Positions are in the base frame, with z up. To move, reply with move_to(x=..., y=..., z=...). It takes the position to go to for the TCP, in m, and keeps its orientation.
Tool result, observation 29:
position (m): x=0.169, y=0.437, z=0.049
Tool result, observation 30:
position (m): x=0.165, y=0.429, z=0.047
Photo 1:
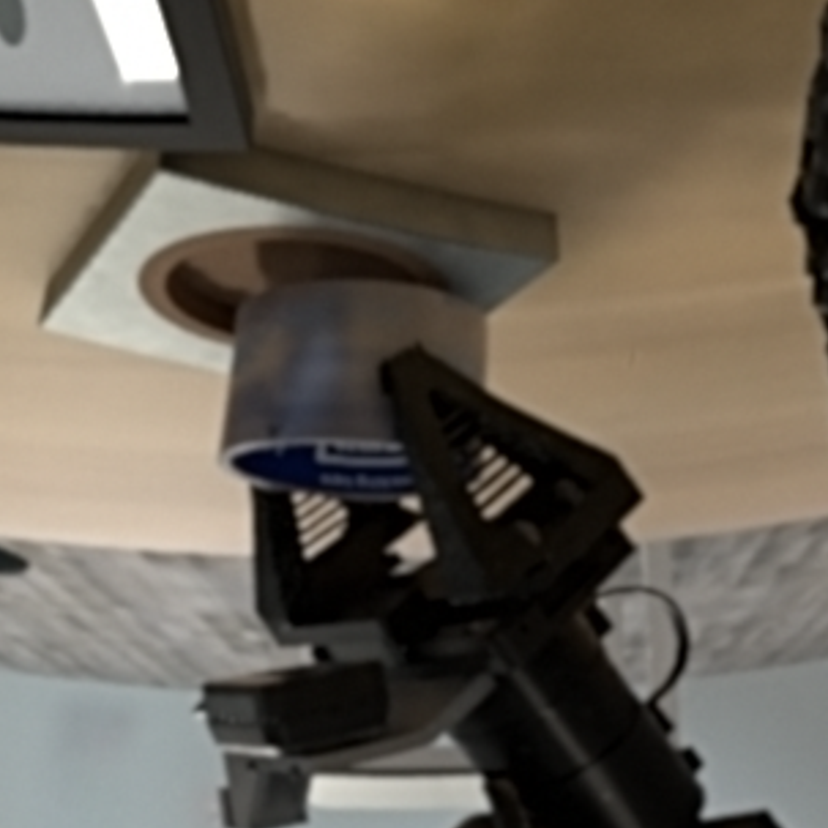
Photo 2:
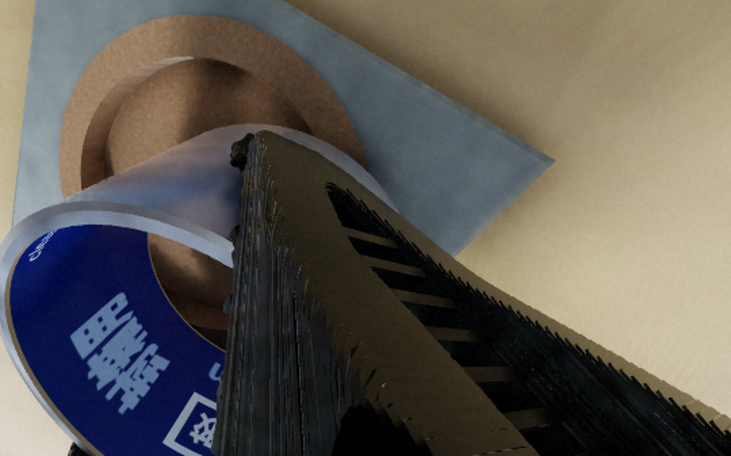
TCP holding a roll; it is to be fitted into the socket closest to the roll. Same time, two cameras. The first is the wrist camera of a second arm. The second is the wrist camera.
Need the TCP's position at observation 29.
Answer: x=0.169, y=0.437, z=0.049

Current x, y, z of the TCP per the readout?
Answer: x=0.165, y=0.429, z=0.047
